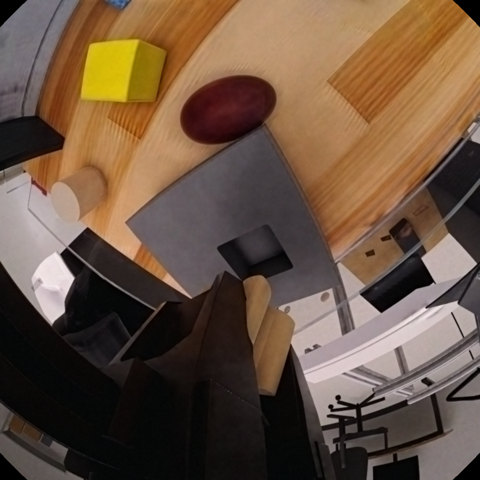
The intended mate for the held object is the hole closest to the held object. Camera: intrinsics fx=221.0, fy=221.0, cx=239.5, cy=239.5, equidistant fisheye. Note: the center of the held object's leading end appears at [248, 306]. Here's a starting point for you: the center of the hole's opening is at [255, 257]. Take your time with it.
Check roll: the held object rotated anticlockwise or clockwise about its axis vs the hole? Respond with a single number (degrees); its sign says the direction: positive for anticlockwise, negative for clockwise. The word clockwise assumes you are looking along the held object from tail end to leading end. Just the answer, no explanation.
1

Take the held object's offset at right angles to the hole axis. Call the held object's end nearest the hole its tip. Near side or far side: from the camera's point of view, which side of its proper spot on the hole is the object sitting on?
Near side

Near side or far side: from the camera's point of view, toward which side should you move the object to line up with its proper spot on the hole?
Far side

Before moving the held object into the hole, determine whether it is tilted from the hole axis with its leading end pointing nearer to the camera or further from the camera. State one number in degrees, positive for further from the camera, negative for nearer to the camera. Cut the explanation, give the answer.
-4

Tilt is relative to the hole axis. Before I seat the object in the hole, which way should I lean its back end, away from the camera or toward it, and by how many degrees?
Toward the camera, by 4 degrees.

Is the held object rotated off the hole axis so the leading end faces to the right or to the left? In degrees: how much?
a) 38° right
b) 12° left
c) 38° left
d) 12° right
d

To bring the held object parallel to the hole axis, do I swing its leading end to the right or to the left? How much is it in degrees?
left, 12°

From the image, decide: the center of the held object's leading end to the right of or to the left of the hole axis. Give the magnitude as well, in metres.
0.0000 m

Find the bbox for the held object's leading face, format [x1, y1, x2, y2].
[201, 273, 297, 329]

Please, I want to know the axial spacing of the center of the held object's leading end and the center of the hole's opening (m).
0.0316 m

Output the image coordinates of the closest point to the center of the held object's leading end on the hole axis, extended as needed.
[247, 313]

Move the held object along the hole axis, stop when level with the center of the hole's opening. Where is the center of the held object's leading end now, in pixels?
[256, 250]
